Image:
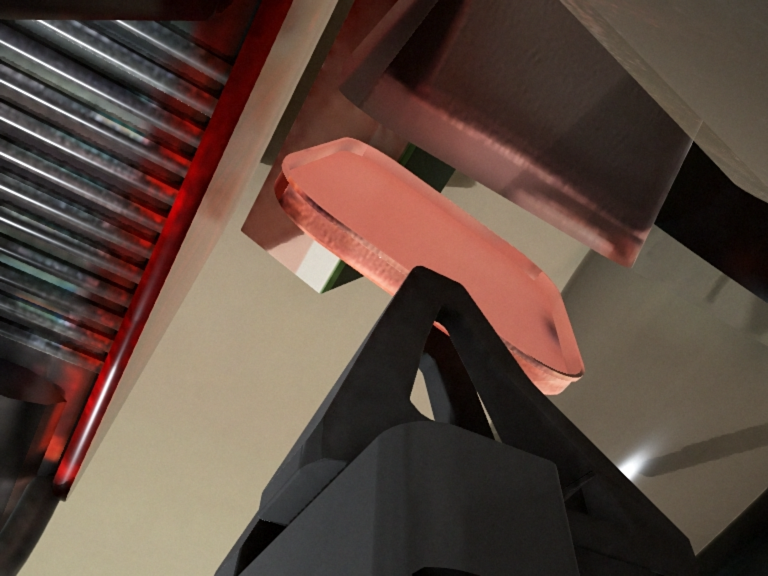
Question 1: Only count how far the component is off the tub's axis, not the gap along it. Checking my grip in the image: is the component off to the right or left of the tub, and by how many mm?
Right, 8.1 mm
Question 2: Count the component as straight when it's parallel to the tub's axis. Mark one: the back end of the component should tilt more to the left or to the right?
right
